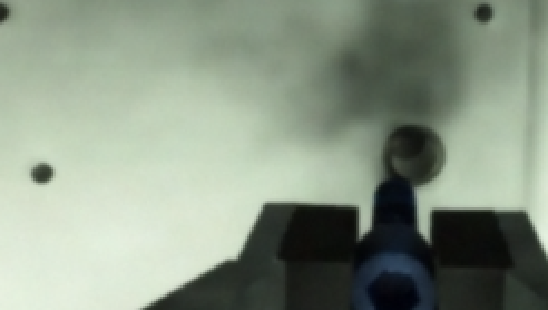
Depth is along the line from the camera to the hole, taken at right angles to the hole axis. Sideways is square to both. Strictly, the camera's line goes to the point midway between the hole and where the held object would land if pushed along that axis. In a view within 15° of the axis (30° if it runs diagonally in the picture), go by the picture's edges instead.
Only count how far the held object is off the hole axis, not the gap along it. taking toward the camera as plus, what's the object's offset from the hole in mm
-4.7 mm

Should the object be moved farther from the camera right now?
No

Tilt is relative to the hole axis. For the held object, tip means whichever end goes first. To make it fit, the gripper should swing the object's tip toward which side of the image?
Left

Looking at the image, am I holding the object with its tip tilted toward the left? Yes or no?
No

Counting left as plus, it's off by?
6.4 mm

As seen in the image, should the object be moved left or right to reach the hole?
Right

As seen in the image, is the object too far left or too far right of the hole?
Too far left

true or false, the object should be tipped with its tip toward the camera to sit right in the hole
true

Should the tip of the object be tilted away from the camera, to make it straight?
No
